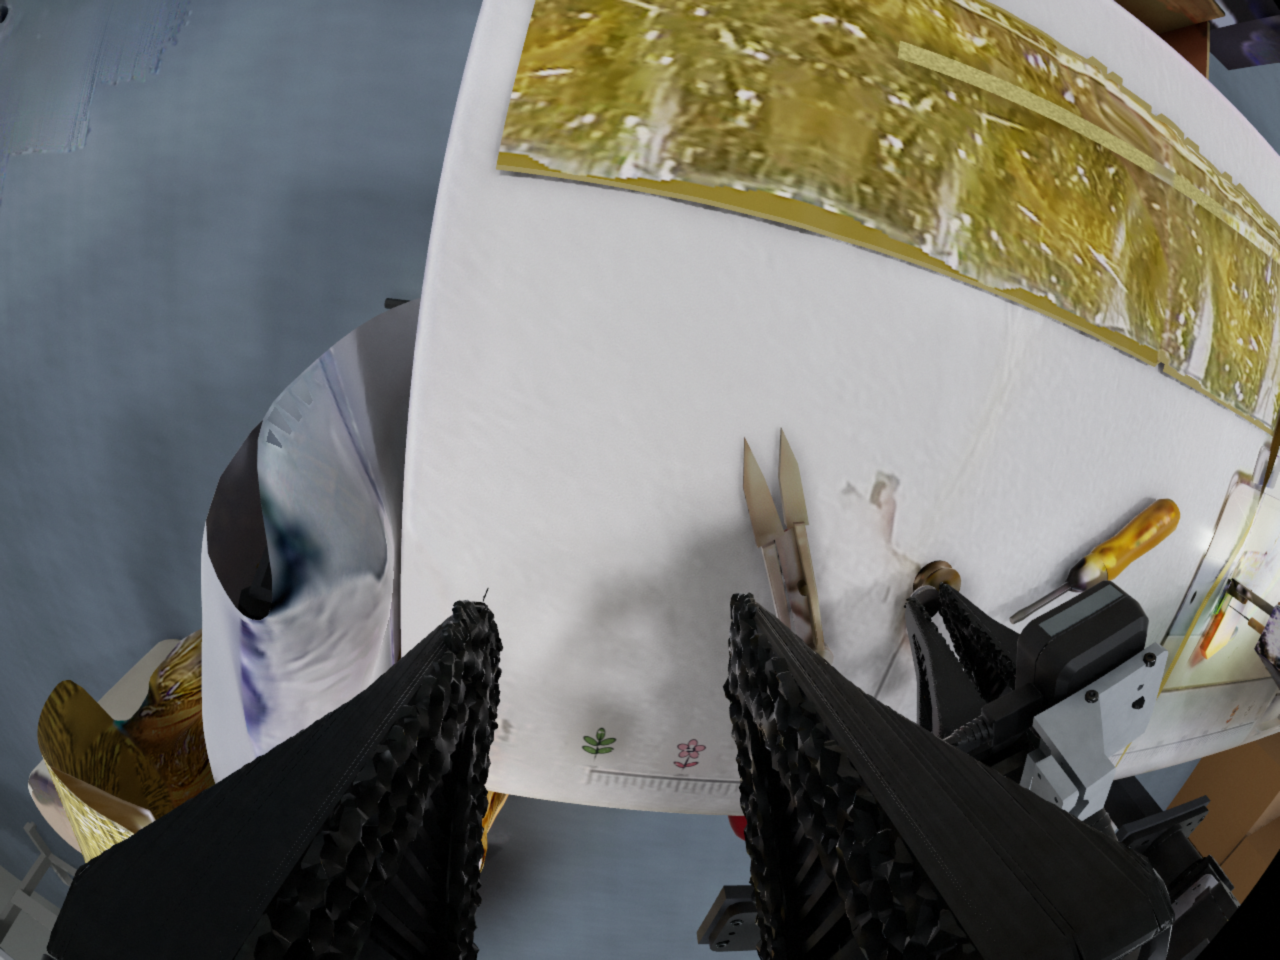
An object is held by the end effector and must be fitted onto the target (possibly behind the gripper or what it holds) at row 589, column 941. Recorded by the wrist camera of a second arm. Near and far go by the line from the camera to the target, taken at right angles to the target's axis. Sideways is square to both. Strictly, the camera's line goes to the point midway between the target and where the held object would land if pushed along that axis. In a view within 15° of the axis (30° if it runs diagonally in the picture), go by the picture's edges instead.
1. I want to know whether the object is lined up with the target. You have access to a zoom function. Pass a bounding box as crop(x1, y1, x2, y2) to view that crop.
crop(850, 530, 980, 660)
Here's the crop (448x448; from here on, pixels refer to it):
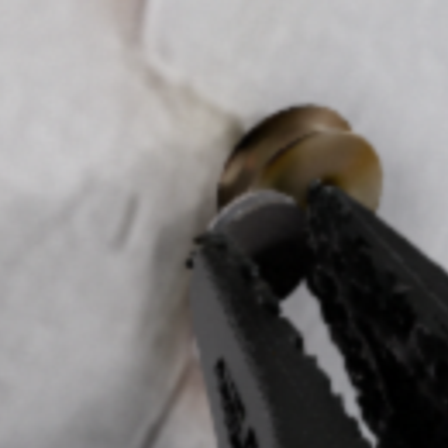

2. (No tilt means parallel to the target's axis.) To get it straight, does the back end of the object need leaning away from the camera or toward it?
Away from the camera

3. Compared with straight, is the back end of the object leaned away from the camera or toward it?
Toward the camera

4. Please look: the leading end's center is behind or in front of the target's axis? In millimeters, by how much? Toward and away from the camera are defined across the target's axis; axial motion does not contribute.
6 mm in front

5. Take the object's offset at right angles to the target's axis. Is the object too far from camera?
No
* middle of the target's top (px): [313, 205]
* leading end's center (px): [251, 245]
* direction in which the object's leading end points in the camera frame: [-0.03, -0.26, 0.97]
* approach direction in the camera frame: [-0.04, -0.34, 0.94]
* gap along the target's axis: 3 mm
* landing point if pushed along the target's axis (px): [242, 234]
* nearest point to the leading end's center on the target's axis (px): [323, 215]
